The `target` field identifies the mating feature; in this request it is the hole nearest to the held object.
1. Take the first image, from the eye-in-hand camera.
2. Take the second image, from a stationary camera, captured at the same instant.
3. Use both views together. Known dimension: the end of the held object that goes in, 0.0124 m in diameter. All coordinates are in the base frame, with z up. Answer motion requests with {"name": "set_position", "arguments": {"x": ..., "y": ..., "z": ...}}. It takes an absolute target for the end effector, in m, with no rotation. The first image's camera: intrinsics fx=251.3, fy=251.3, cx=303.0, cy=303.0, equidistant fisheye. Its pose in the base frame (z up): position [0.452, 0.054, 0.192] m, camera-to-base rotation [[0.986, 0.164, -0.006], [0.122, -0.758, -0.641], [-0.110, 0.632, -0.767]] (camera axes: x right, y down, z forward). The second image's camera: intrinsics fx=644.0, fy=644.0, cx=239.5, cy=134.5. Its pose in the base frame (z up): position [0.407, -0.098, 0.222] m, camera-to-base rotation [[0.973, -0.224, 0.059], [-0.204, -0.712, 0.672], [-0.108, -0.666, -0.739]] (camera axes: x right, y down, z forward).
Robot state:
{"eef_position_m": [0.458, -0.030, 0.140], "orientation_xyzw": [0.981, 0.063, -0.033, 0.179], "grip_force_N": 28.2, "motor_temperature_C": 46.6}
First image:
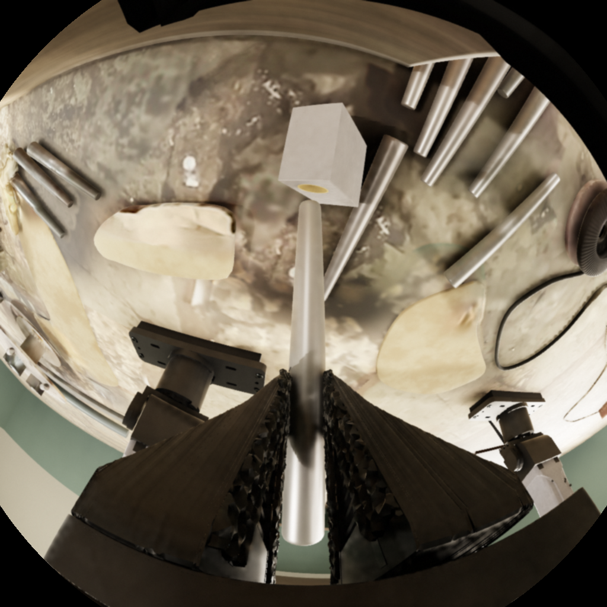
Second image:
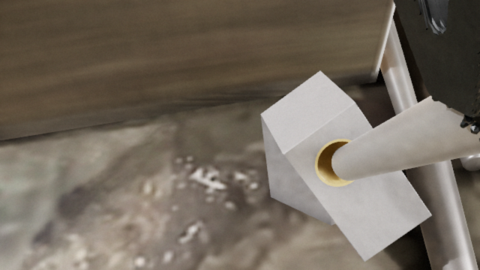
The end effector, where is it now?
[0.458, -0.030, 0.140]
